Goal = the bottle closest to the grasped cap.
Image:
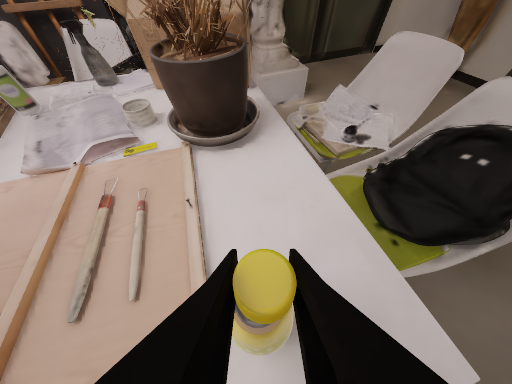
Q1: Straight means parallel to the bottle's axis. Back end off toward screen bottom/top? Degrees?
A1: Toward screen top, 5°
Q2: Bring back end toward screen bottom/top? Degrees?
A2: Toward screen bottom, 5°
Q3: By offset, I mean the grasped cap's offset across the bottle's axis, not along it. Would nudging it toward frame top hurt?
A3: Yes
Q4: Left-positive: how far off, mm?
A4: -3.4 mm
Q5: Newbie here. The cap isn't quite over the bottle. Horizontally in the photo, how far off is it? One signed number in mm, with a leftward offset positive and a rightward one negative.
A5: -3.4 mm
